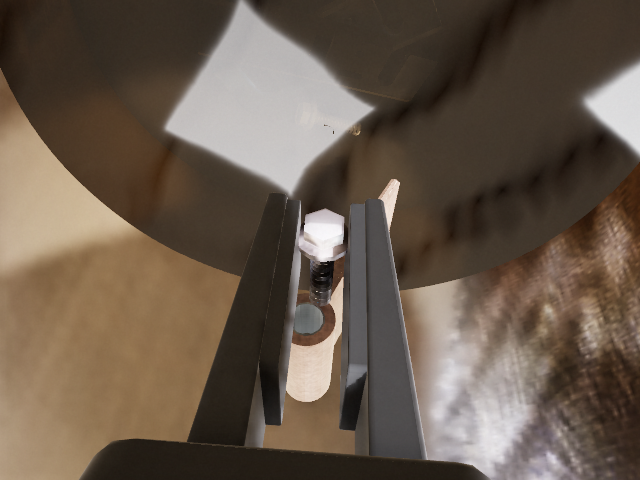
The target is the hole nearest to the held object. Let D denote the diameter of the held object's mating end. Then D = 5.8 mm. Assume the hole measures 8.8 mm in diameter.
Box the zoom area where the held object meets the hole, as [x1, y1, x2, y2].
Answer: [240, 210, 410, 380]
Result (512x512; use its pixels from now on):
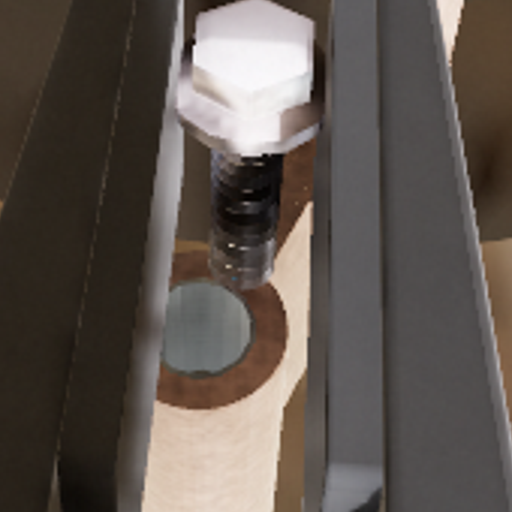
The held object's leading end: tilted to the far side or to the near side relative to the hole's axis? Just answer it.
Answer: Near side
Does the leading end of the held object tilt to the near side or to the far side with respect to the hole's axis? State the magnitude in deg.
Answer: 5 degrees to the near side
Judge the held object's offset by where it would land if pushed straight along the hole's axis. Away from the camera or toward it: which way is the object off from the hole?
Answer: away
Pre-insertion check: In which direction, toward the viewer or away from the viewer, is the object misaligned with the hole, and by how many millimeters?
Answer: Away from the viewer, 4.5 mm
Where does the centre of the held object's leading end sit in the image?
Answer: [241, 268]
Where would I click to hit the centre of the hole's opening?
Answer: [199, 327]
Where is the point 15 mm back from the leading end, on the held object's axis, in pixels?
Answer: [247, 155]
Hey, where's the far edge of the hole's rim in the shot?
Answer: [200, 282]
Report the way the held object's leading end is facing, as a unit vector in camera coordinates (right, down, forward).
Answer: [-0.03, 0.68, 0.73]
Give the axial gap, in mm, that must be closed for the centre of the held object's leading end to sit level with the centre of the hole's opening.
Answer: 2.3 mm
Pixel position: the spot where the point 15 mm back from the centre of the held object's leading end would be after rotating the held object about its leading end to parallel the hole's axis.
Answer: [245, 169]
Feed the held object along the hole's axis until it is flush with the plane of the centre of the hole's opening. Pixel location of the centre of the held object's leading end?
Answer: [241, 281]
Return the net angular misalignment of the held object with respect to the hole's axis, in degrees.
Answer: 5
